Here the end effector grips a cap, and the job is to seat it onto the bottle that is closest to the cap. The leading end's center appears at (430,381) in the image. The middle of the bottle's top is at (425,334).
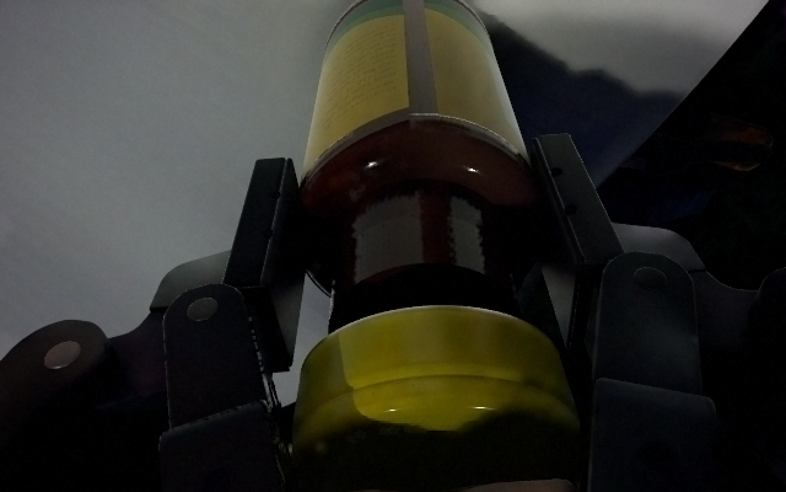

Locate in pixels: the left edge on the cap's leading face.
(302,389)

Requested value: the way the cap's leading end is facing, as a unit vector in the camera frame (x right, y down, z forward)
[-0.03, -0.75, 0.67]

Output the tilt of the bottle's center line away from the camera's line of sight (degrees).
50 deg

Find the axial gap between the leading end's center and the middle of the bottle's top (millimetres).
10.0 mm

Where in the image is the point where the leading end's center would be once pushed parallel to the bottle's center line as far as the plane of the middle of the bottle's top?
(426,331)

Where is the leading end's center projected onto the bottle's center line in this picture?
(428,384)

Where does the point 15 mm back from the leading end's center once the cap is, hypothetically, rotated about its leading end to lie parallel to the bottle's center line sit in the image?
(436,474)

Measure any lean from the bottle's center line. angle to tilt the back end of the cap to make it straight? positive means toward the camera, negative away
+7°

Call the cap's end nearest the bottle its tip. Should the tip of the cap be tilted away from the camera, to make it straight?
Yes

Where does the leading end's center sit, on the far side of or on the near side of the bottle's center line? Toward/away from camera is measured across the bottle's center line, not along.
near side
